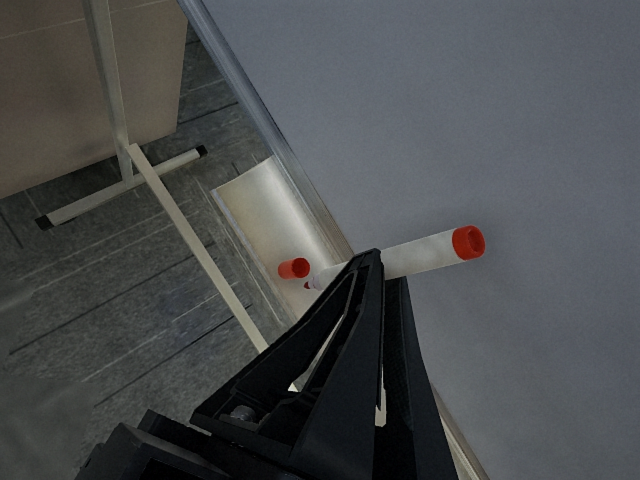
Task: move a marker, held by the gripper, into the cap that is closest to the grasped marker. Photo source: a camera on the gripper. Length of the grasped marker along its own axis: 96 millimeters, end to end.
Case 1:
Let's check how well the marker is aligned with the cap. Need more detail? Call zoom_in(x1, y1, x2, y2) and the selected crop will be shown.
zoom_in(270, 250, 370, 350)
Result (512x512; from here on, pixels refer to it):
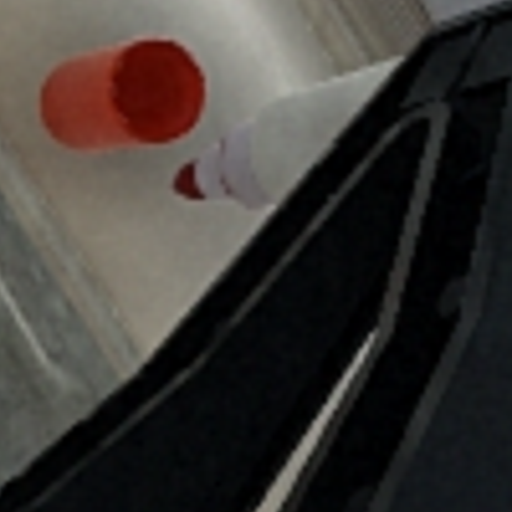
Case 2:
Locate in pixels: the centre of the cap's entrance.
(157, 90)
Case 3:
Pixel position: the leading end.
(177, 185)
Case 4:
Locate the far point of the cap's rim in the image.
(199, 86)
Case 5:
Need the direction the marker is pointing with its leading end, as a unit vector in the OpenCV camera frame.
[-0.56, 0.24, 0.79]
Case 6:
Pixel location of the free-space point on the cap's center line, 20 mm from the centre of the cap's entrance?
(237, 76)
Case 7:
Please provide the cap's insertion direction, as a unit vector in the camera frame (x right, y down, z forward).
[-0.41, 0.13, 0.90]
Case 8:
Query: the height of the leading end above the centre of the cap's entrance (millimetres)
1.1
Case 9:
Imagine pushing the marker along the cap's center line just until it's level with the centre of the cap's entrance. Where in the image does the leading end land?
(173, 185)
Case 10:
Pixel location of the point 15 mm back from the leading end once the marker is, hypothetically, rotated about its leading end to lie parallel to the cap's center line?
(238, 183)
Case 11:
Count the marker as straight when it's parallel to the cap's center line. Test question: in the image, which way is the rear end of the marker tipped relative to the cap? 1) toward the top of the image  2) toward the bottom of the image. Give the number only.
1
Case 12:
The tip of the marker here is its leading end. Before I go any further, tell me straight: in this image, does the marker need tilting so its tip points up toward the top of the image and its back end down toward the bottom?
Yes
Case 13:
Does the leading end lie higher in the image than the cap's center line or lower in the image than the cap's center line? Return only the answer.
lower
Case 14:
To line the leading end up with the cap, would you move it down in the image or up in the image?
up
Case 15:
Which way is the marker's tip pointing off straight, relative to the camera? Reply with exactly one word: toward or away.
toward
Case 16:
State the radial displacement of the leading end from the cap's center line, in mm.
9.5
